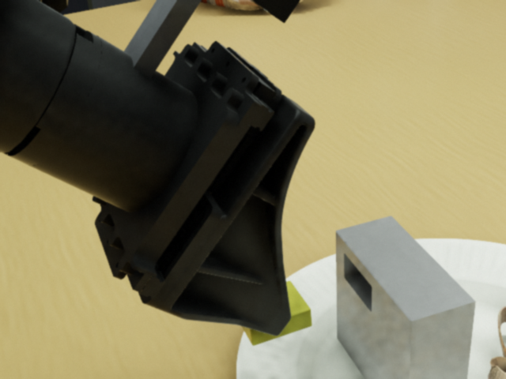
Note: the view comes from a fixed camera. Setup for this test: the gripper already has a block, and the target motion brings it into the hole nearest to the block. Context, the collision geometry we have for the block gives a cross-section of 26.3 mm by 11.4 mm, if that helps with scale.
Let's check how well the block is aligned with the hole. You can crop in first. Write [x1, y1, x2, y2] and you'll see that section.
[260, 220, 400, 360]
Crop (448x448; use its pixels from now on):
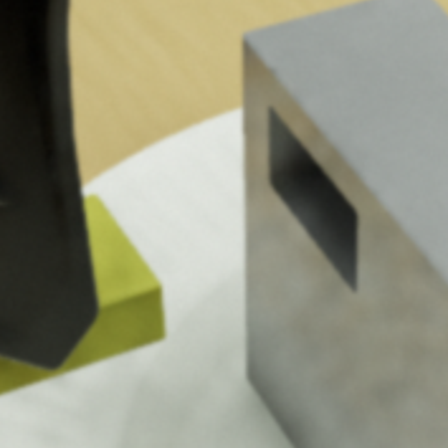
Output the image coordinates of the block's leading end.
(131, 264)
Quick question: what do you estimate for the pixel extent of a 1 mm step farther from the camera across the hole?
2.2
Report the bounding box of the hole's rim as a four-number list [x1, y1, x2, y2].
[268, 103, 358, 296]
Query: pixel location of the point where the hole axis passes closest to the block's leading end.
(128, 250)
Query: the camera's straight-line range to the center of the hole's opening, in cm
39.4 cm
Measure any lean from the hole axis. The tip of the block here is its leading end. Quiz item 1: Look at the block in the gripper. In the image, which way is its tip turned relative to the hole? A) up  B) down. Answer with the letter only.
A
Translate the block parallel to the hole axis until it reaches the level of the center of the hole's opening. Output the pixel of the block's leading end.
(315, 210)
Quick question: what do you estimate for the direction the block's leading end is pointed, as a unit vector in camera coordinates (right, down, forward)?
[0.93, -0.26, 0.25]
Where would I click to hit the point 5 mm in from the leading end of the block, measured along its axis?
(102, 273)
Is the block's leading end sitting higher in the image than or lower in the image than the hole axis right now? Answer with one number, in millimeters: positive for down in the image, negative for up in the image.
2.1
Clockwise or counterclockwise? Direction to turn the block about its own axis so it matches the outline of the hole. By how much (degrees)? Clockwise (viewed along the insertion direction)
Clockwise, 2 degrees
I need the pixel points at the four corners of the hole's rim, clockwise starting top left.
(268, 103), (358, 213), (356, 296), (269, 183)
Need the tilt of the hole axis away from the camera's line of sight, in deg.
69 degrees
